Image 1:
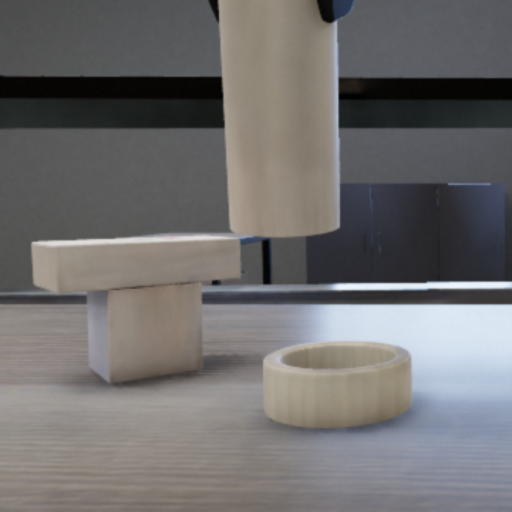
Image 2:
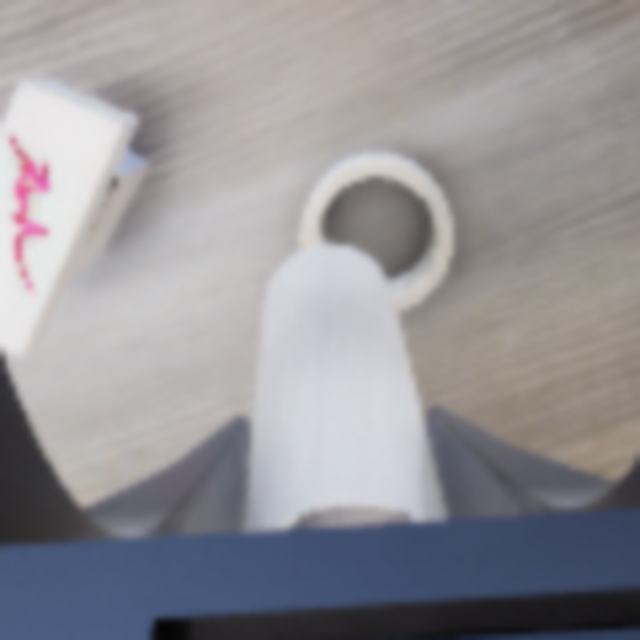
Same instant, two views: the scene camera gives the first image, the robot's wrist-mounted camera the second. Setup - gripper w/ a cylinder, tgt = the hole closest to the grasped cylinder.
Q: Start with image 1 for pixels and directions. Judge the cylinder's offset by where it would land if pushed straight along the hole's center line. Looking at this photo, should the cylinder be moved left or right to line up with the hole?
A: It should be moved right.

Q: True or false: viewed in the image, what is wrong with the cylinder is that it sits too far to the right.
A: False

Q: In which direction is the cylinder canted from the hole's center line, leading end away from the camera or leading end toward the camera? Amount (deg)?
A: away, 8 degrees

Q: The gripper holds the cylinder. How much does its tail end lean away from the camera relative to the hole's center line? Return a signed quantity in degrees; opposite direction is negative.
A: -8

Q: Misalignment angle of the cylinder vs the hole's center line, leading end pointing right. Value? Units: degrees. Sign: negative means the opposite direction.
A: 1
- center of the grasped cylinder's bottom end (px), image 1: [286, 226]
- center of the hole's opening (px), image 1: [338, 354]
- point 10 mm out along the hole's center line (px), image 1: [338, 320]
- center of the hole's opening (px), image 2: [377, 236]
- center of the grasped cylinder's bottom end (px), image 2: [329, 307]
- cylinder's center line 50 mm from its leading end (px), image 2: [337, 431]
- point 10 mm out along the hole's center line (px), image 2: [377, 244]
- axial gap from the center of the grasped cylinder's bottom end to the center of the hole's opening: 37.2 mm
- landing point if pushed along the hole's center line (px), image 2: [335, 266]
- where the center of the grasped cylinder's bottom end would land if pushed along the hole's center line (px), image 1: [288, 356]
